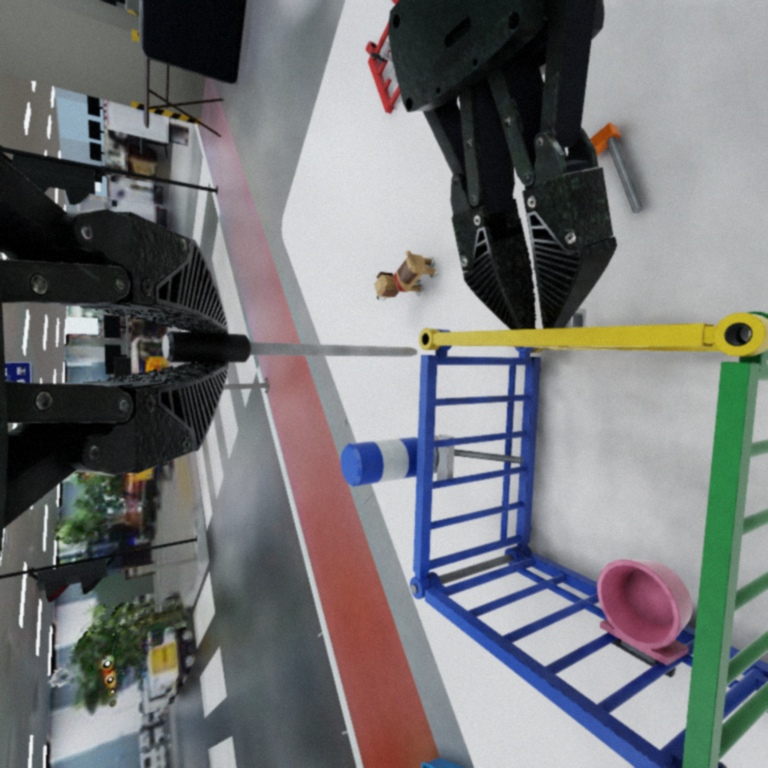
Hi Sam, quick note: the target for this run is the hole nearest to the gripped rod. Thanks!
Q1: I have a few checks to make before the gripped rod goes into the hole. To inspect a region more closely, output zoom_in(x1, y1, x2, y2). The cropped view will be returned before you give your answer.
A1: zoom_in(350, 300, 450, 400)
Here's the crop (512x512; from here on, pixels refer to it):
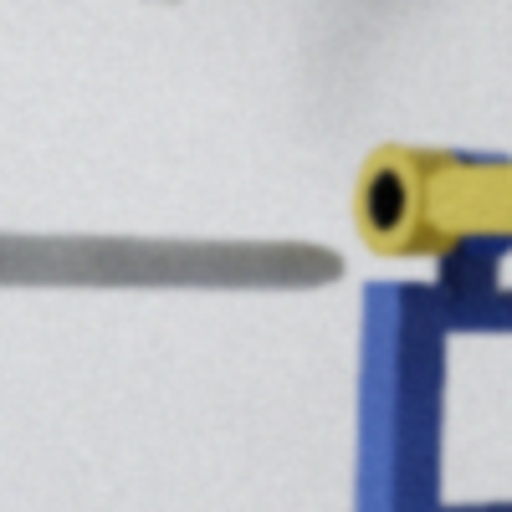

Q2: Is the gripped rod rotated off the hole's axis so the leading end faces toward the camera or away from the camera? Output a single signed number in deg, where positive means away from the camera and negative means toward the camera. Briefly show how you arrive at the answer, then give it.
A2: Leading end at x=335, y=266
30 mm back along its center line: x=147, y=262
If it were straight, that would be at x=124, y=262
The difference has a component of 20.2 px toward the camera
At about 4.5 px/mm, that's 20.2 / 4.5 = 4.5 mm
Its tail end leans asin(4.5 / 30) = 9° that way, so its leading end points away from the camera
Answer: 9

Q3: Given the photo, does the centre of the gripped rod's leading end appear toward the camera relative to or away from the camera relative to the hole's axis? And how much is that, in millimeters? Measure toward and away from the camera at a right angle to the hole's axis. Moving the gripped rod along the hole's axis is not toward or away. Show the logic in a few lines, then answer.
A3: Leading end at x=335, y=266, hole at x=385, y=200
Gap along the axis ≈ 8.5 mm
Pushed straight in, it lands at x=390, y=268
Its miss has a component of 8.1 px toward the camera
Scale that way ≈ 4.89 px/mm
Offset = 8.1 / 4.89 = 1.7 mm
Answer: 1.7 mm toward

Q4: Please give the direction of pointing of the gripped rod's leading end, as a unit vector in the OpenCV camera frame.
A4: [0.76, -0.03, 0.65]

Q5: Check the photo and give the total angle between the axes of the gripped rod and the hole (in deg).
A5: 9
